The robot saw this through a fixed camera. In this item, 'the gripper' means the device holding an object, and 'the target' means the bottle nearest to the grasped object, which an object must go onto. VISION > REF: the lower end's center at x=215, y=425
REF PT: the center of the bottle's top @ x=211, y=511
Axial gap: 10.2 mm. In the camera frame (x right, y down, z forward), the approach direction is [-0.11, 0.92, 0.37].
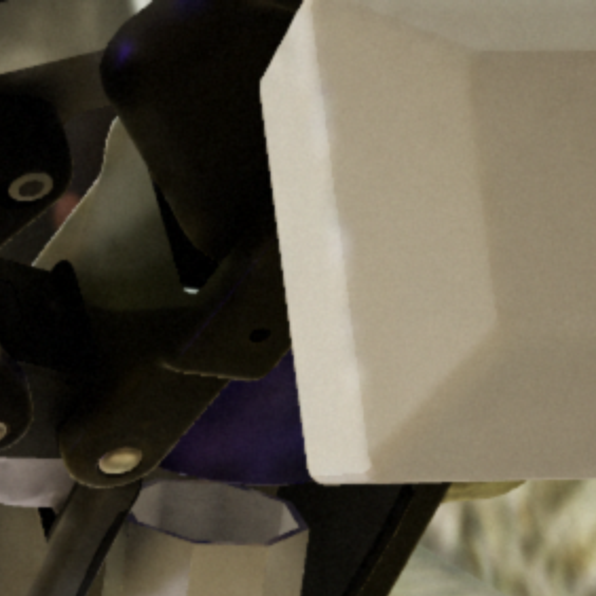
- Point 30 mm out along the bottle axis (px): x=241, y=273

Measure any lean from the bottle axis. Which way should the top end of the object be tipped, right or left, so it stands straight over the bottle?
It should be tipped left.

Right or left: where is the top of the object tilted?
right

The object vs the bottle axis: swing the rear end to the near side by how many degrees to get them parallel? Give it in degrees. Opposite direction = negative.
-4

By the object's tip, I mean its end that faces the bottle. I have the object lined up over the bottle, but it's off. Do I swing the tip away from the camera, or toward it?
Toward the camera.
